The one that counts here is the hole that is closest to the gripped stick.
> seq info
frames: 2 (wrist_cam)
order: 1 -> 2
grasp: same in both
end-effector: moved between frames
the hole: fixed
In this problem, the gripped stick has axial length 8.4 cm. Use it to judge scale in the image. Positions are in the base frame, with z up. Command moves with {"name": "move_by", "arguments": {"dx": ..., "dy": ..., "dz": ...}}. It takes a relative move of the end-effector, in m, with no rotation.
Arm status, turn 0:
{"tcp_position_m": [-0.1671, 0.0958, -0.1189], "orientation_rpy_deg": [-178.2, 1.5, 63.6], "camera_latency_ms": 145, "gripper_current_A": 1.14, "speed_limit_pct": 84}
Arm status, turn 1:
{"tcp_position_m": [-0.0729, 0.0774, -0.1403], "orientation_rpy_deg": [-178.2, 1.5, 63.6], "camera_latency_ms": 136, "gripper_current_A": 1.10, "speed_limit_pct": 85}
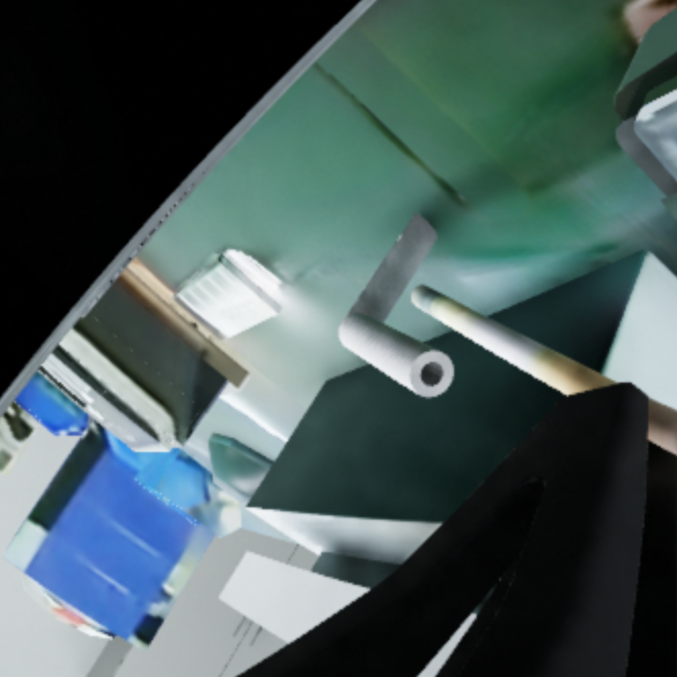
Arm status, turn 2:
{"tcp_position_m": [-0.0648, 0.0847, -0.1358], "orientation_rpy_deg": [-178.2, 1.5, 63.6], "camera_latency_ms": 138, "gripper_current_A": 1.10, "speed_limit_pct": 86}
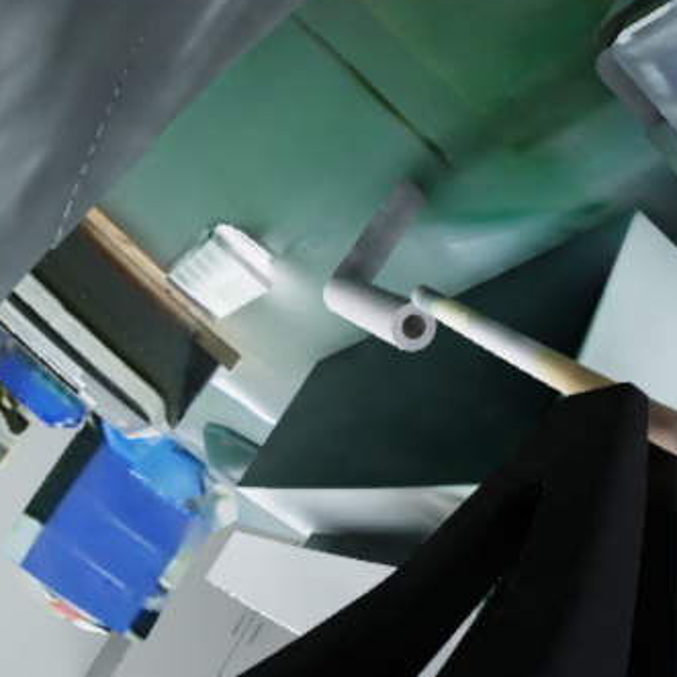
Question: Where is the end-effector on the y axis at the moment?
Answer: 0.0847 m
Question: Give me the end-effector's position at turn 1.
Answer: [-0.0729, 0.0774, -0.1403]
